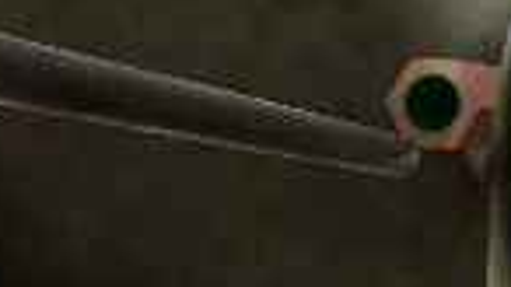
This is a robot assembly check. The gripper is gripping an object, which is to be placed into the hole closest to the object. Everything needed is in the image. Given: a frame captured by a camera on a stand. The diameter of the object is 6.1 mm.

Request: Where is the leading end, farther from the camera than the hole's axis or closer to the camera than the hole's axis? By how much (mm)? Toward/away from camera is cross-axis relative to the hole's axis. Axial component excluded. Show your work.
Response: Leading end at (405, 157), hole at (432, 103)
Gap along the axis ≈ 1.9 mm
Pushed straight in, it lands at (411, 157)
Its miss has a component of 20.0 px farther from the camera
Scale that way ≈ 5.95 px/mm
Offset = 20.0 / 5.95 = 3.4 mm
Answer: 3.4 mm farther
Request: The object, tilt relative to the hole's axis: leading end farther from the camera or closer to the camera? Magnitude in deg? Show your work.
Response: Leading end at (405, 157)
50 mm back along its center line: (111, 93)
If it were straight, that would be at (156, 171)
The difference has a component of 54.7 px farther from the camera
At about 8.8 px/mm, that's 54.7 / 8.8 = 6.2 mm
Its tail end leans asin(6.2 / 50) = 7° that way, so its leading end points closer to the camera
Answer: 7° closer
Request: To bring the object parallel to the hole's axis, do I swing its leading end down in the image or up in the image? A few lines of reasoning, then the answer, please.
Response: Leading end at (405, 157)
50 mm back along its center line: (111, 93)
If it were straight, that would be at (156, 171)
The difference has a component of 77.9 px up in the image
At about 9.82 px/mm, that's 77.9 / 9.82 = 7.9 mm
Its tail end leans asin(7.9 / 50) = 9° that way, so its leading end points down in the image
Answer: up
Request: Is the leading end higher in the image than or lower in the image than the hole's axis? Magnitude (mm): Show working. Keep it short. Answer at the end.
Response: Leading end at (405, 157), hole at (432, 103)
Gap along the axis ≈ 1.9 mm
Pushed straight in, it lands at (411, 157)
Its miss has a component of 53.9 px down in the image
Scale that way ≈ 6.32 px/mm
Offset = 53.9 / 6.32 = 8.5 mm
Answer: 8.5 mm lower
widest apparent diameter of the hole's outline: 56 px
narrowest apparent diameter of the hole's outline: 52 px
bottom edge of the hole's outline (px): (432, 131)
